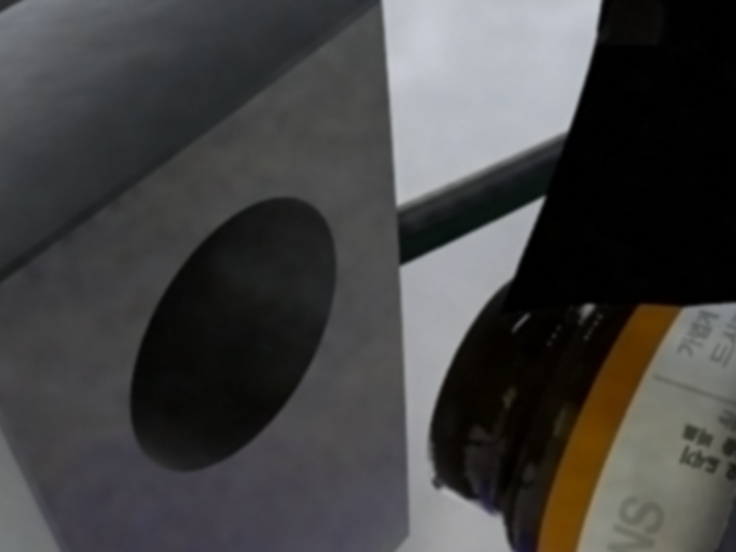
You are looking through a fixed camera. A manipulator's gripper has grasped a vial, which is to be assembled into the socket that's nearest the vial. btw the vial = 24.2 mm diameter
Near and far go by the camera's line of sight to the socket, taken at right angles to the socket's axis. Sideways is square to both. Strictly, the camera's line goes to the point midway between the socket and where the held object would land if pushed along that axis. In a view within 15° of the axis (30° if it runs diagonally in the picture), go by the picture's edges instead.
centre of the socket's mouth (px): [243, 339]
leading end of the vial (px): [496, 385]
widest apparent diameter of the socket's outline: 302 px
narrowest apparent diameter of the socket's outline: 162 px
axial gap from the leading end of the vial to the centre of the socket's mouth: 23 mm
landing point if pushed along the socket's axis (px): [262, 275]
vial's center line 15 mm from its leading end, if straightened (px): [675, 461]

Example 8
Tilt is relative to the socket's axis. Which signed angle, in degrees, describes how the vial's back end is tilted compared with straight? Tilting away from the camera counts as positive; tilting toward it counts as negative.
-4.9°

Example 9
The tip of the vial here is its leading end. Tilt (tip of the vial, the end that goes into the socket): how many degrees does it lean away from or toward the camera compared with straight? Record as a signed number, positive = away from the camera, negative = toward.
4.9°

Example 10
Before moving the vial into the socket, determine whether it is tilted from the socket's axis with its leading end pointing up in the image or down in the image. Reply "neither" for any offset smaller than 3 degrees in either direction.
neither
